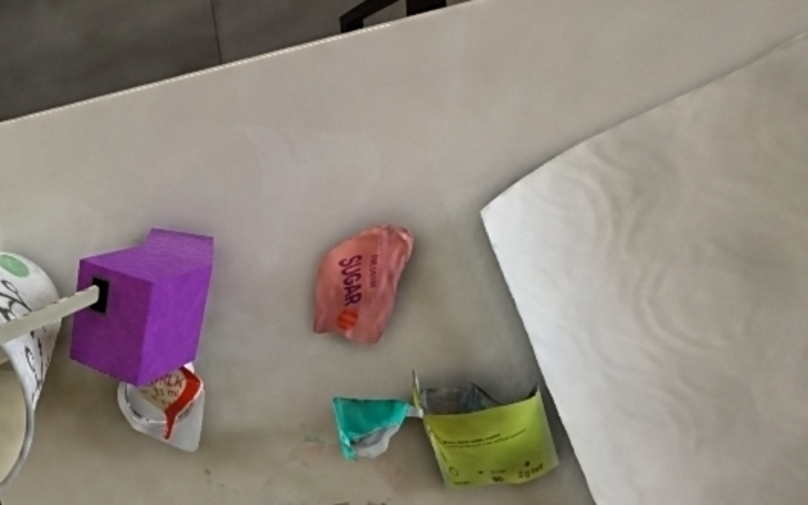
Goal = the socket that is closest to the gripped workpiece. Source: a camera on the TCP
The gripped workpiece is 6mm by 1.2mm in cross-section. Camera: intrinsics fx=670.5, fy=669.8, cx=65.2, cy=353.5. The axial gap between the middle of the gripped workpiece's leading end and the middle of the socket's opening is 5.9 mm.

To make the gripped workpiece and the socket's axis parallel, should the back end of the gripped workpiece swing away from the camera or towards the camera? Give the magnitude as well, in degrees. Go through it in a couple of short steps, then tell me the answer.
Leading end at (97, 292)
30 mm back along its center line: (42, 316)
If it were straight, that would be at (38, 309)
The difference has a component of 2.5 px towards the camera
At about 2.26 px/mm, that's 2.5 / 2.26 = 1.1 mm
Its back end leans asin(1.1 / 30) = 2° that way, so its leading end points away from the camera
So: Away, 2°
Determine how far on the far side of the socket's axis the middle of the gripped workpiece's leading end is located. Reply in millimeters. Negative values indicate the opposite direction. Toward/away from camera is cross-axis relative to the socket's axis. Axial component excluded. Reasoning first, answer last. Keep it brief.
Leading end at (97, 292), socket at (99, 295)
Gap along the axis ≈ 5.9 mm
Pushed straight in, it lands at (107, 289)
Its miss has a component of 9.6 px towards the camera
Scale that way ≈ 2.19 px/mm
Offset = 9.6 / 2.19 = 4.4 mm
So: -4.4
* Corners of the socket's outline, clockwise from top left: (93, 276), (109, 282), (105, 314), (89, 308)
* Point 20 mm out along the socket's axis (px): (62, 306)
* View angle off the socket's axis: 40°
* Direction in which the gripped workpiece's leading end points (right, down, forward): [0.60, -0.31, 0.73]
